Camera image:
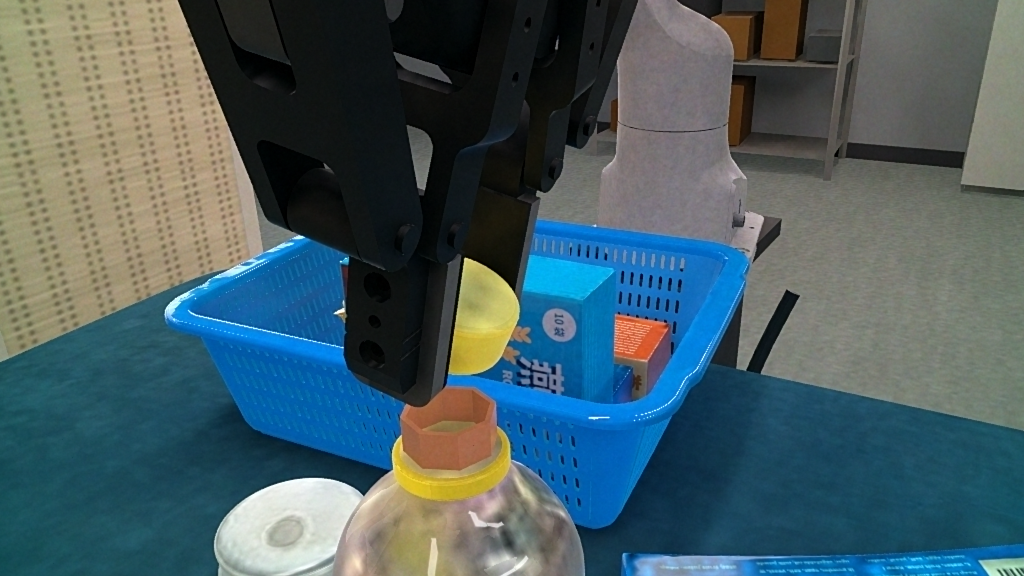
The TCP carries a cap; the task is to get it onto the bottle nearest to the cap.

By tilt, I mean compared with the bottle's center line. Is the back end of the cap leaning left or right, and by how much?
Right, 20°
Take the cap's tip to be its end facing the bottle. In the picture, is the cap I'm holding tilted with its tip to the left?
Yes
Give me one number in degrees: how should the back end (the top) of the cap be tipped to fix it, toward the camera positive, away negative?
-14°
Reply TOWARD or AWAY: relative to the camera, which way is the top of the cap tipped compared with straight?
TOWARD
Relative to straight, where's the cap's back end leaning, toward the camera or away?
It's leaning toward the camera.
